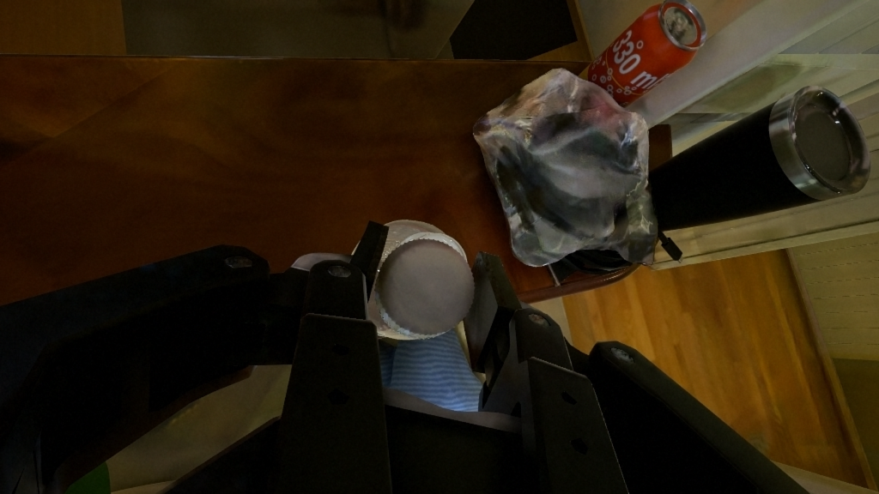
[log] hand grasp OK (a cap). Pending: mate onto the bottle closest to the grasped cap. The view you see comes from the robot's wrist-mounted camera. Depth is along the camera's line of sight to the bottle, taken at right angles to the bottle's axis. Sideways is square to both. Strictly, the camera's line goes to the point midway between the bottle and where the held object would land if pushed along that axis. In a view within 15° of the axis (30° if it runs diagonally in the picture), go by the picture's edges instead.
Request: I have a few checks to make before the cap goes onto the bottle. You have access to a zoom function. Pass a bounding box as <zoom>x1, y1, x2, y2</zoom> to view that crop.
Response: <zoom>320, 200, 570, 450</zoom>
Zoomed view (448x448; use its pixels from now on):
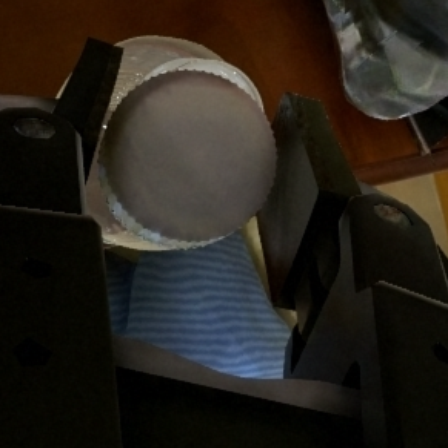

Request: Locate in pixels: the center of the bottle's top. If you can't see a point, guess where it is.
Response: (211, 113)

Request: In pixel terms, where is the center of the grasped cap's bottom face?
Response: (179, 166)

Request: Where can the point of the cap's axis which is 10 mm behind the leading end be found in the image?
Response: (188, 157)

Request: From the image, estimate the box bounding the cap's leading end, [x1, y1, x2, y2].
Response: [96, 89, 259, 249]

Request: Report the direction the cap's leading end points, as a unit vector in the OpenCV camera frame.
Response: [-0.19, 0.28, 0.94]

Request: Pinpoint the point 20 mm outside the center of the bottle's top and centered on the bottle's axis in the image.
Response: (241, 97)

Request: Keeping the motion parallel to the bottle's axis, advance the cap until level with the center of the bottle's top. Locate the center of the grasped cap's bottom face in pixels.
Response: (159, 173)

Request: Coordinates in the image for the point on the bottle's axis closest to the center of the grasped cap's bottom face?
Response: (237, 99)

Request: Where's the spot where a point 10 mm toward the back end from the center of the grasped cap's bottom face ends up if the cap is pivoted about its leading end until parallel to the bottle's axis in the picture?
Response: (194, 162)

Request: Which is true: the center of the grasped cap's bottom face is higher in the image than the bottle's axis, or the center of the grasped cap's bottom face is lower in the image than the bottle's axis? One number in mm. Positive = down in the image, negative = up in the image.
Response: 7.1

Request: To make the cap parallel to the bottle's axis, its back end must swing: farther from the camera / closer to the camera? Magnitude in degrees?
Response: Farther, 3 degrees

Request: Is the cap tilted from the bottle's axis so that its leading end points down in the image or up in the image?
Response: Down

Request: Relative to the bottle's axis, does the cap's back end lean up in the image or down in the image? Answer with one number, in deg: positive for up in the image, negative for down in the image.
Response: 7

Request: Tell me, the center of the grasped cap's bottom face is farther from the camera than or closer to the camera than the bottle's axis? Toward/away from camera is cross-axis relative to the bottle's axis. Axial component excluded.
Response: Closer
